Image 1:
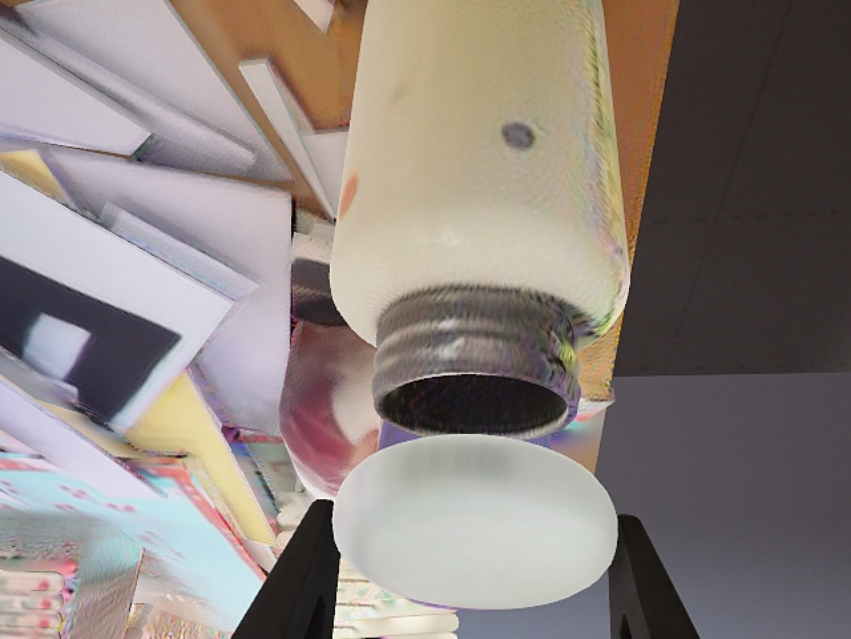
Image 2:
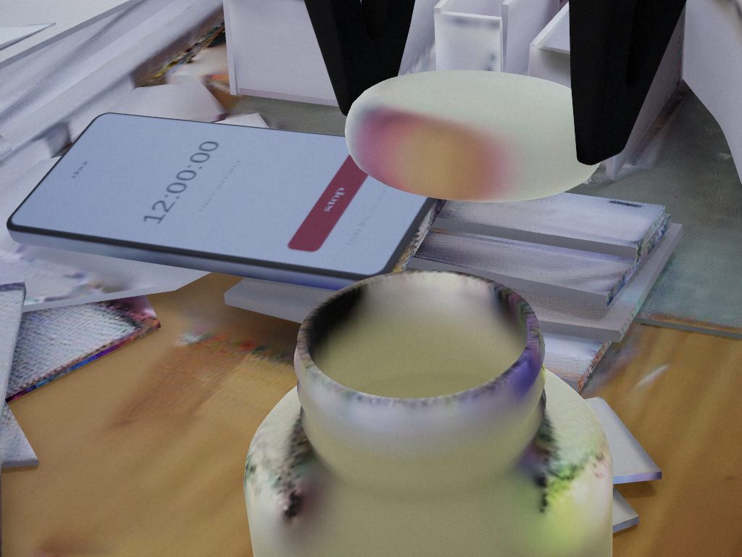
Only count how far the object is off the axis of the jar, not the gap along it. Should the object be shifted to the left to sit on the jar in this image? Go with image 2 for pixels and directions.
Yes
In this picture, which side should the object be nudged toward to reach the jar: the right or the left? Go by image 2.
It should be nudged toward the left.
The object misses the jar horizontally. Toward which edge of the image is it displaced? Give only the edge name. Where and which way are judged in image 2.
right
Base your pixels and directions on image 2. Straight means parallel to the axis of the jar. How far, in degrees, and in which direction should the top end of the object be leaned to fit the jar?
6° to the left
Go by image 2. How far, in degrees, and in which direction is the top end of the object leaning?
6° to the right
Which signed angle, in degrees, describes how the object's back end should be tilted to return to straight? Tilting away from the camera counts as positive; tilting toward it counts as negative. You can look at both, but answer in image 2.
-11°
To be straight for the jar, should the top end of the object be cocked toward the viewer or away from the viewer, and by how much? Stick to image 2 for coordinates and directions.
Toward the viewer, 11°
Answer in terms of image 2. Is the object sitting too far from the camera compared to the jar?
Yes
